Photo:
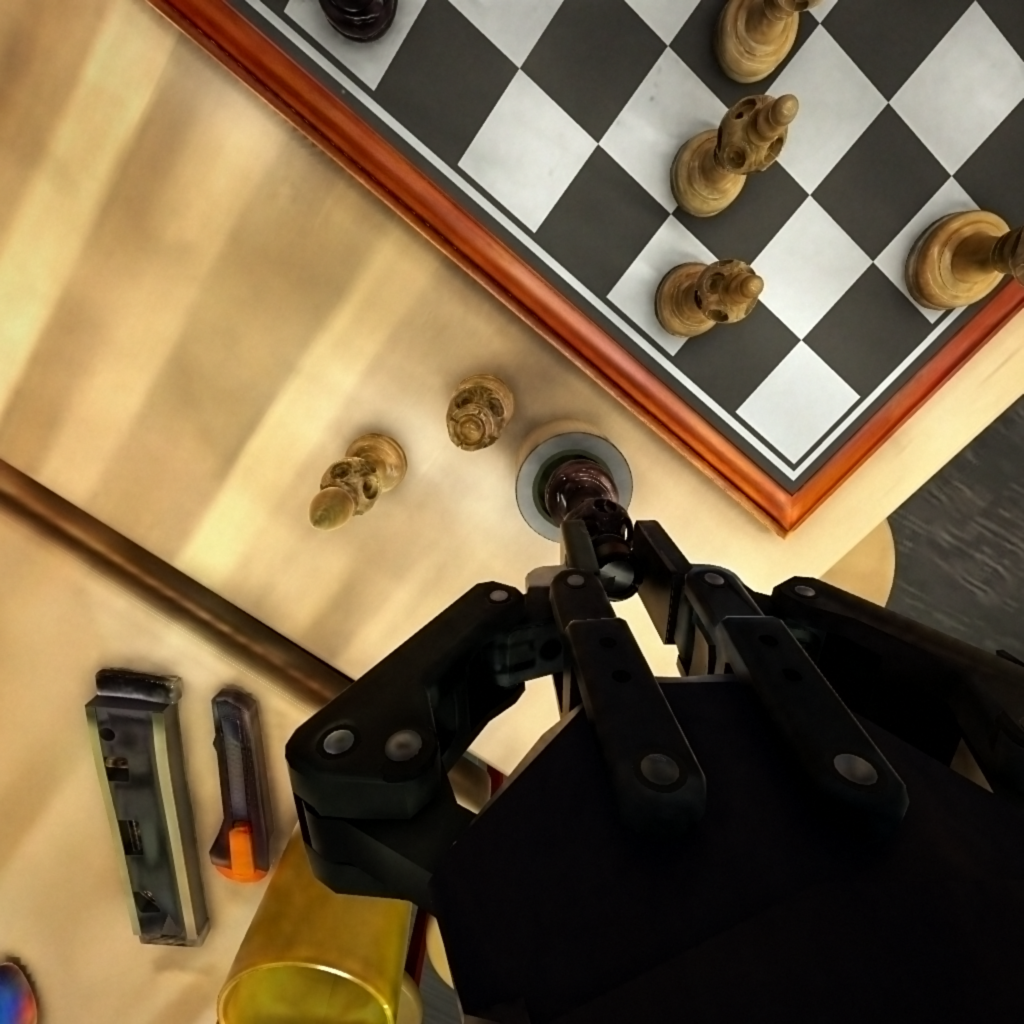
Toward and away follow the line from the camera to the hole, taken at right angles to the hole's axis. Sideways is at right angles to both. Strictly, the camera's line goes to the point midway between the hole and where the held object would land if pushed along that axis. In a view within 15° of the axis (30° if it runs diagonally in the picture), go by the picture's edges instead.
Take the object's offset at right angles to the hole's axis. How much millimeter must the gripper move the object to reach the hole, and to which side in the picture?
2 mm to the left
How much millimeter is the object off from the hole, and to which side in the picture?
2 mm to the right
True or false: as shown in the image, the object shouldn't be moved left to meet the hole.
False
